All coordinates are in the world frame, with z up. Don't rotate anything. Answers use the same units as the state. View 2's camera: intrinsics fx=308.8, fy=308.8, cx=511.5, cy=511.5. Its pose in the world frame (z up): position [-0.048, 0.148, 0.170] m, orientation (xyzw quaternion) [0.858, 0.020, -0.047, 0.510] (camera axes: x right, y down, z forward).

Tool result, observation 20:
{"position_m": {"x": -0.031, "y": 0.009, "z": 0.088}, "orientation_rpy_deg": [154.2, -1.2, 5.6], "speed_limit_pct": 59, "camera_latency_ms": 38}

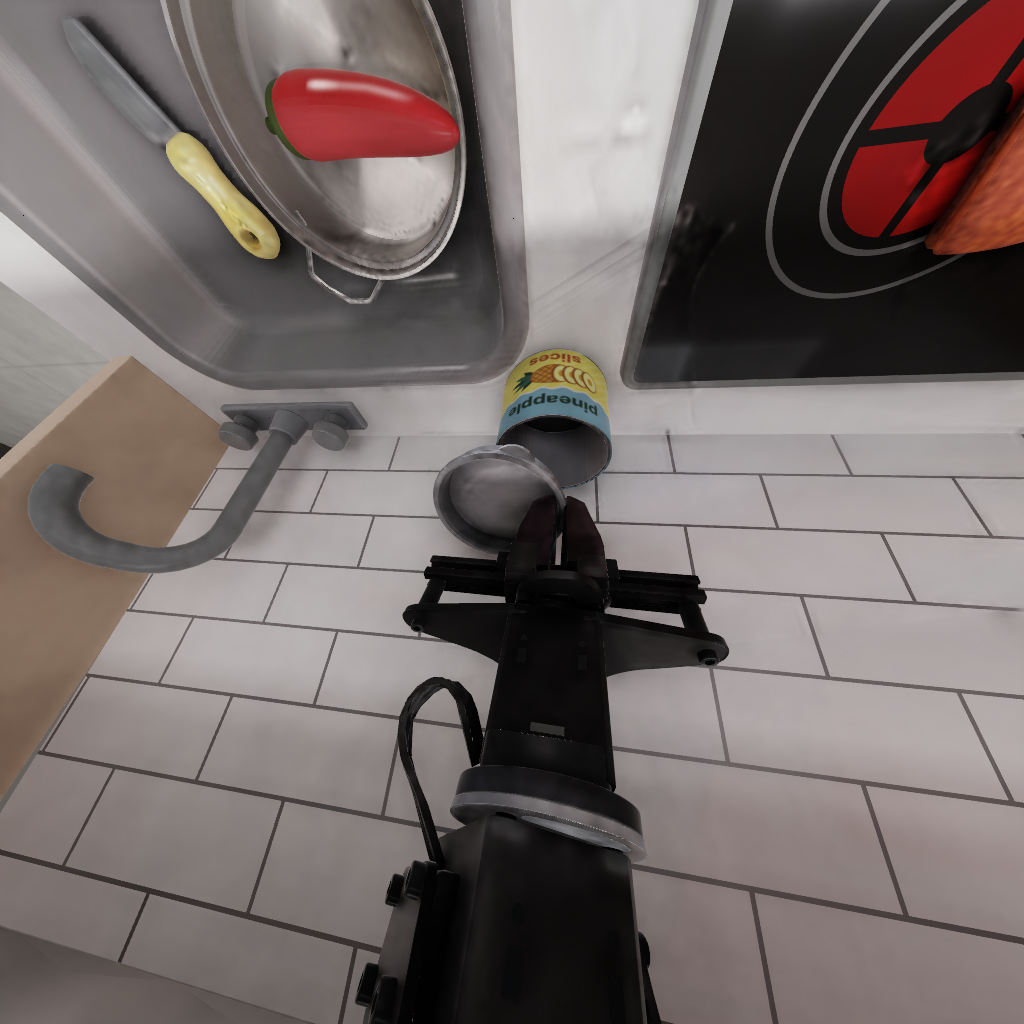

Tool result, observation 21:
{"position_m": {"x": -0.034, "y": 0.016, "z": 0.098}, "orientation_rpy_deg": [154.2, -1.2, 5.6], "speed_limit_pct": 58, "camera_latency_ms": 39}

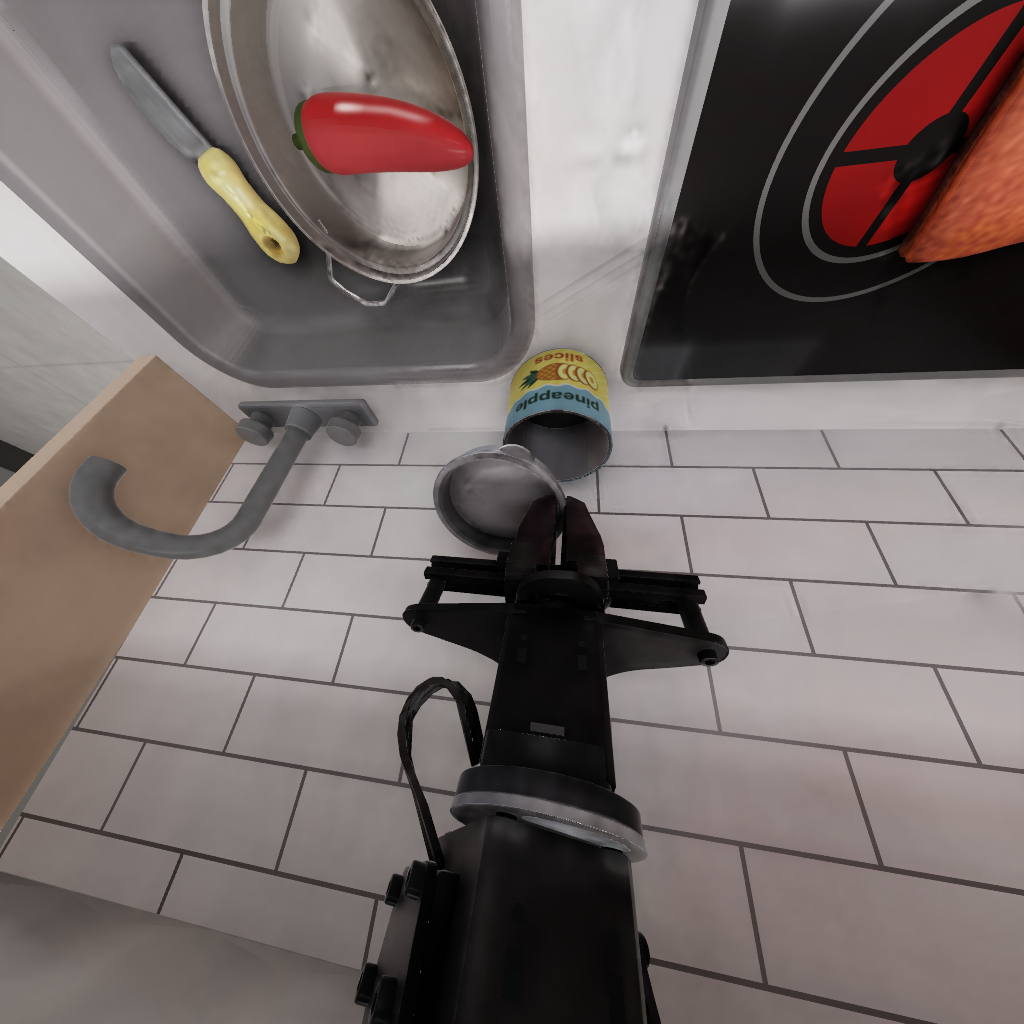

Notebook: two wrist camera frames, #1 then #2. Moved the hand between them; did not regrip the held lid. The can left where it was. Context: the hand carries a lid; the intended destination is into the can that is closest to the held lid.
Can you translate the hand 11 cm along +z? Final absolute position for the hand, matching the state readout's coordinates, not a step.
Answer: {"x": -0.034, "y": 0.016, "z": 0.208}
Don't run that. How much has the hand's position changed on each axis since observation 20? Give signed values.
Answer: {"x": -0.003, "y": 0.007, "z": 0.010}
